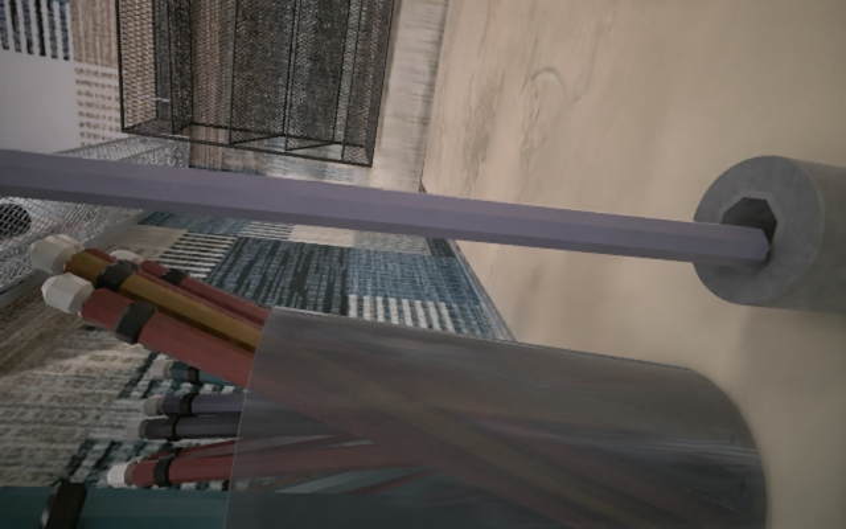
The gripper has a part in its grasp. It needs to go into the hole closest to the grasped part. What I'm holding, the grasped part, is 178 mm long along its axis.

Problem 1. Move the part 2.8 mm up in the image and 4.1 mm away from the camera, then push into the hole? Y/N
No. Swing the part's back end 4° toward the camera, pivoting on its leading end. Then make that move, and slide it straight in.

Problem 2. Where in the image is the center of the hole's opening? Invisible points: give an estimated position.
[745, 230]

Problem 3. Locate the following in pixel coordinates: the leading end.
[754, 248]

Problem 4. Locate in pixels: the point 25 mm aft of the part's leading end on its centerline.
[616, 234]

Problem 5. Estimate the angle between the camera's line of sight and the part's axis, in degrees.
49°

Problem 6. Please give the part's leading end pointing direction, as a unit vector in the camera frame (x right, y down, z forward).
[0.99, 0.09, 0.10]

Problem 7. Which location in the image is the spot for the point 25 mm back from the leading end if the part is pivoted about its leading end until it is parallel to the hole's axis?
[623, 231]

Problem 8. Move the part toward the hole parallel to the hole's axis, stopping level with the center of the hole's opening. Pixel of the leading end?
[761, 248]
